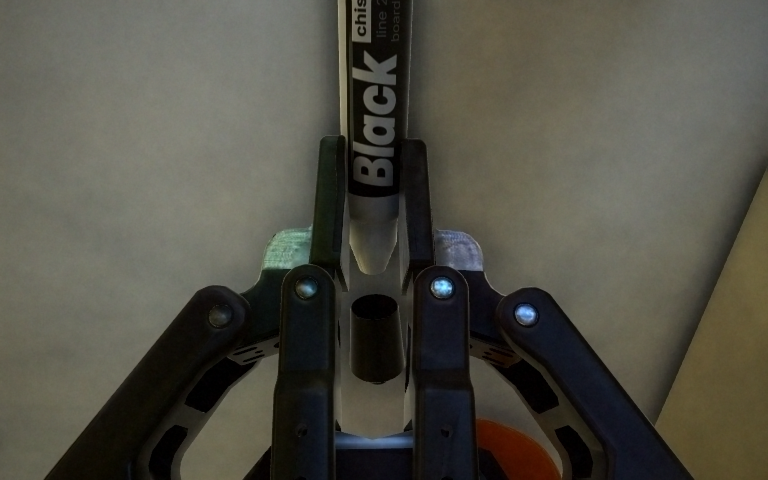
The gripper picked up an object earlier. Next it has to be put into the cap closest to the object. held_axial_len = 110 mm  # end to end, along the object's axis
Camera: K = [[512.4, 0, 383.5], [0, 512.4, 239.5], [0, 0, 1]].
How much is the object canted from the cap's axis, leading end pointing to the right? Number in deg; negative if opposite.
-3
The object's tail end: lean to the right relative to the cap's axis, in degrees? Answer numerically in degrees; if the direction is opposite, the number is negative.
3
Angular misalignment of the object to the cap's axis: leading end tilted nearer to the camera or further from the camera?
further
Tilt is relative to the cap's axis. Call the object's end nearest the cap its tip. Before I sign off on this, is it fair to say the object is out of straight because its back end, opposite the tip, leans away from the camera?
No
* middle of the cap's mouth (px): (374, 306)
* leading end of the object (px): (372, 267)
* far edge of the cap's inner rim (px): (373, 294)
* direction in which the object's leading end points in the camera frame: [-0.02, 0.87, 0.49]
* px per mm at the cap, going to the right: 3.1
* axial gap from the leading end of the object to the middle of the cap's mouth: 14.5 mm
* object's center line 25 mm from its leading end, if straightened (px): (368, 192)
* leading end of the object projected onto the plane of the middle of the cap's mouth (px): (374, 307)
